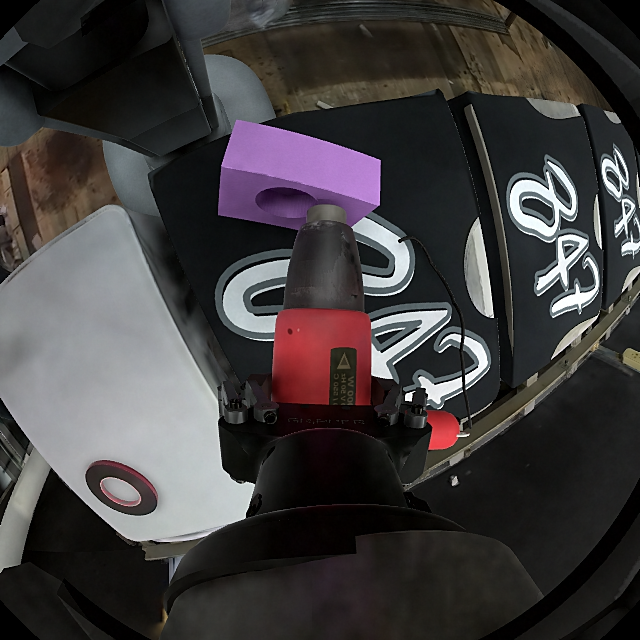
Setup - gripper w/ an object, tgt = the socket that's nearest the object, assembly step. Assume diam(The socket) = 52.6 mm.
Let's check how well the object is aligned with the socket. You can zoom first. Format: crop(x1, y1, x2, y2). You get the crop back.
crop(220, 110, 520, 410)
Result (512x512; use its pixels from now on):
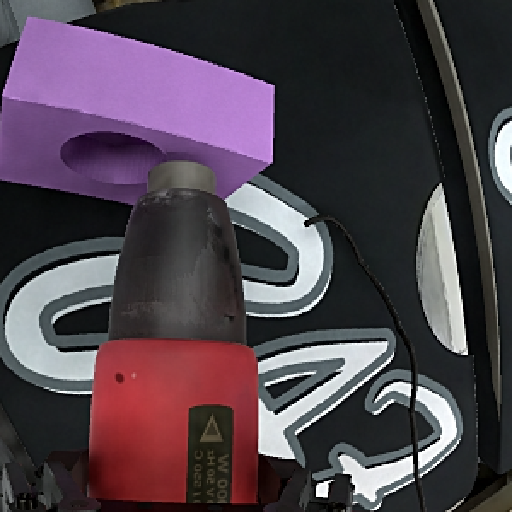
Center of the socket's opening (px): (113, 160)
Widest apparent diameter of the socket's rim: 109 px
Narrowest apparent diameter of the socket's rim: 51 px
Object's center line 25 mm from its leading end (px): (180, 223)
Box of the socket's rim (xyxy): [60, 132, 168, 184]
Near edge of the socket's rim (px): (113, 132)
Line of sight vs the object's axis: 65°
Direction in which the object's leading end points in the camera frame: [0.03, -1.00, 0.06]
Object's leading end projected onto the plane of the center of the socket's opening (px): (182, 164)
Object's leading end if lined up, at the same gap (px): (112, 170)
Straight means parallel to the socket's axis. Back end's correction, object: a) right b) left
b
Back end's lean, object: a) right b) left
a
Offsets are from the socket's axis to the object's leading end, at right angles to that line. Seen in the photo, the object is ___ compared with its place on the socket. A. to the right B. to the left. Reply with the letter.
A
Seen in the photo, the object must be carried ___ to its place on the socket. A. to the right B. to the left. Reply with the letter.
B
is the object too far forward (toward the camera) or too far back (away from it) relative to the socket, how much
too far forward, 4 mm
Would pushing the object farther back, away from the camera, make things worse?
No
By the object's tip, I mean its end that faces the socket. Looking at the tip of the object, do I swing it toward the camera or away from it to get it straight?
Away
